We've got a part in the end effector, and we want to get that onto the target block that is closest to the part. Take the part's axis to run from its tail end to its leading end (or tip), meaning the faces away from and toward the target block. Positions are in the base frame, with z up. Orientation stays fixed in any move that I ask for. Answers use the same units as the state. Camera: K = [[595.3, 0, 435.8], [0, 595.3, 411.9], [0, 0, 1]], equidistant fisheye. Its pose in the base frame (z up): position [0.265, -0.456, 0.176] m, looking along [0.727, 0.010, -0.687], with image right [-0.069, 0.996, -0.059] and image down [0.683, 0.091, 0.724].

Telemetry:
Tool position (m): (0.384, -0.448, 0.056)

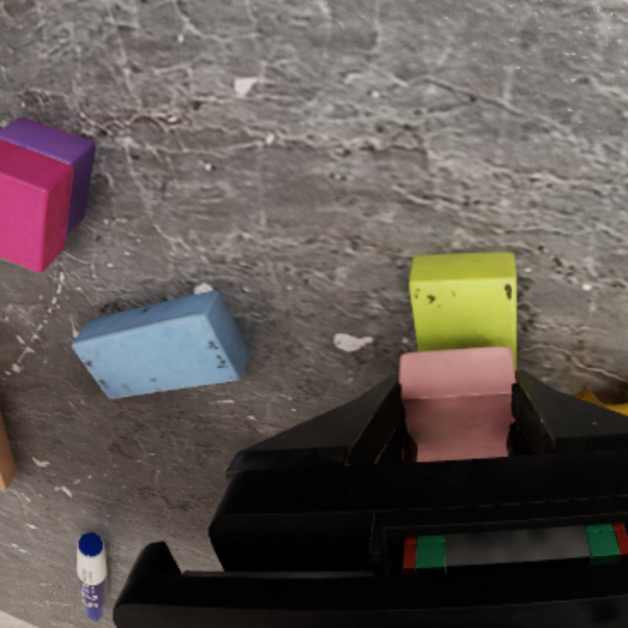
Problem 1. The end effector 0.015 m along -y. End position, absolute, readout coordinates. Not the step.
(0.384, -0.463, 0.056)
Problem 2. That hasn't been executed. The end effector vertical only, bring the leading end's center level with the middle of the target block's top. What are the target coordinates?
(0.384, -0.448, 0.045)
